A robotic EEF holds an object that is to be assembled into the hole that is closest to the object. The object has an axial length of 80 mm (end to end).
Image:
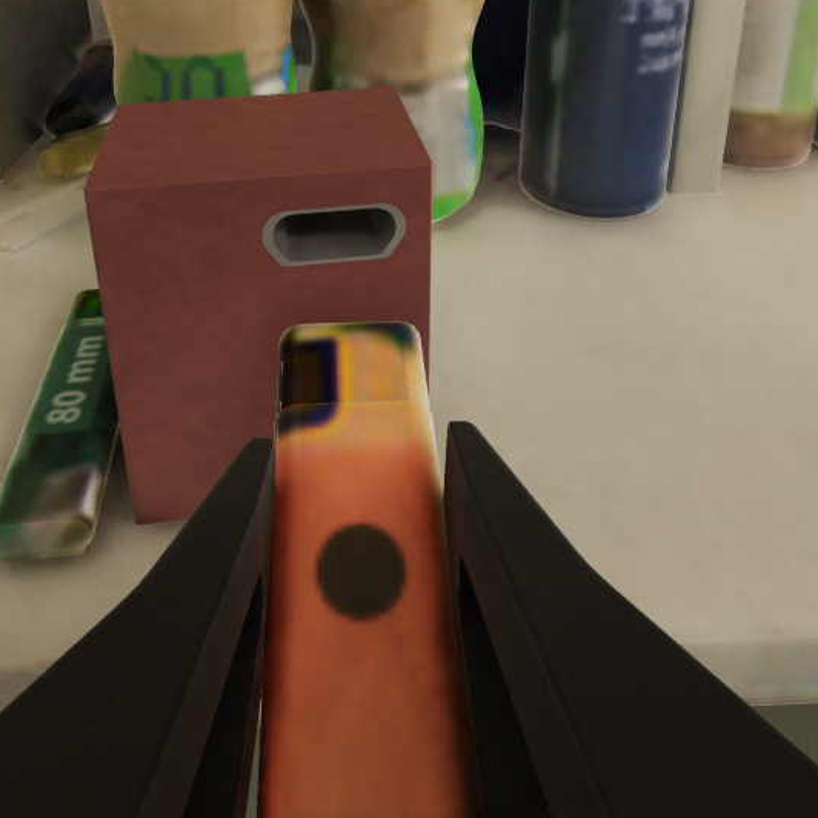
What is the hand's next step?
Tilt the object's back end 7° right and 14° closer to the camera, pivoting on its leading end. Move the object 0.9 mm right and 3.5 mm closer to the camera. Then push it straight in.
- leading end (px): (349, 338)
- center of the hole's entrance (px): (334, 235)
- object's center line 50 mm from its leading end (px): (367, 725)
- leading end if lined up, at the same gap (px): (351, 319)
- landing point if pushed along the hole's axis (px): (333, 251)
